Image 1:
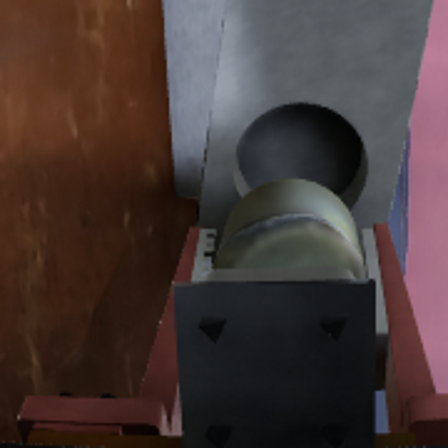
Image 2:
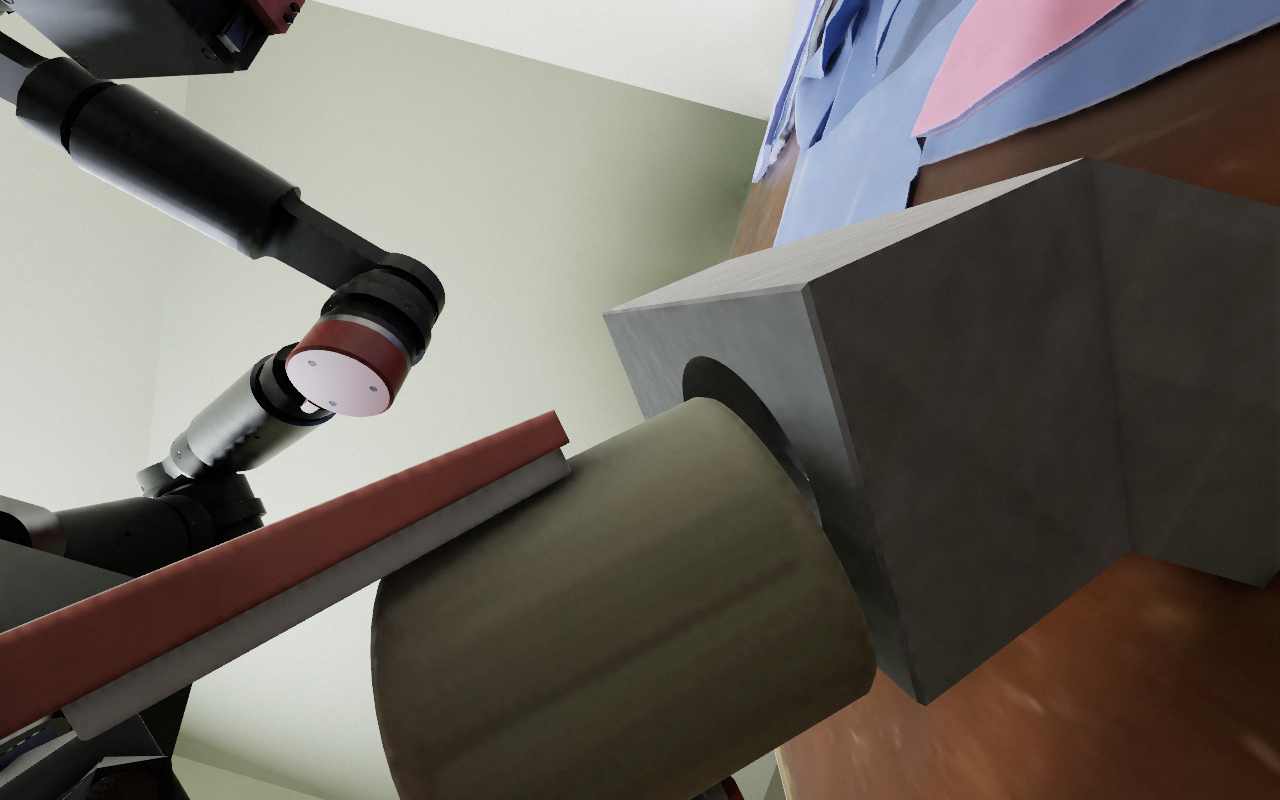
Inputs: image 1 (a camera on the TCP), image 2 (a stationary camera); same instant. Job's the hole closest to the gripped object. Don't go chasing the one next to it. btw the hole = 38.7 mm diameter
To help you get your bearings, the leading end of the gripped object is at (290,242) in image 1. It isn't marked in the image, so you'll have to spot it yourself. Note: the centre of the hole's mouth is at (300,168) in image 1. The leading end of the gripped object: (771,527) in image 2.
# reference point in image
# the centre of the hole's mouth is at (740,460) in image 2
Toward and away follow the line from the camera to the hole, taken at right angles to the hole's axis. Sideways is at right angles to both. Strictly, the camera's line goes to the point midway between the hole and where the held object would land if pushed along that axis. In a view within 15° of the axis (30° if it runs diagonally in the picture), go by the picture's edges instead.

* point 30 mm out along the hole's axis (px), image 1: (303,206)
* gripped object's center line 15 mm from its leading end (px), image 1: (290,258)
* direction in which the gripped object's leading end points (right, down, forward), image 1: [0.03, -0.22, 0.98]
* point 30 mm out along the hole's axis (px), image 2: (581,546)
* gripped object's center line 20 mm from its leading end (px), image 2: (629,602)
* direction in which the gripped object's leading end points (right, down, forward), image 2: [0.90, -0.43, 0.11]
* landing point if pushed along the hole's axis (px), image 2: (818,499)
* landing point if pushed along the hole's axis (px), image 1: (290,231)
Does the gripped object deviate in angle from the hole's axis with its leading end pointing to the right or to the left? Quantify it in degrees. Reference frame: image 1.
right, 1°
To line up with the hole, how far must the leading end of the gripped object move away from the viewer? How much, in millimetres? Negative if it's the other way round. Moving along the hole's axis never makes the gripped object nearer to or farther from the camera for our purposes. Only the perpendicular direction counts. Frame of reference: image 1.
-19.5
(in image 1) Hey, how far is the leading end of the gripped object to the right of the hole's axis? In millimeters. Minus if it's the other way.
-3.7
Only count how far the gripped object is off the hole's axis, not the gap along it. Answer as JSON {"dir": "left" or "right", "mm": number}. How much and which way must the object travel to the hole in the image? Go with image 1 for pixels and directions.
{"dir": "right", "mm": 3.7}
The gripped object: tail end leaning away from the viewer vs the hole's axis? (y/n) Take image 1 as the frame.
no
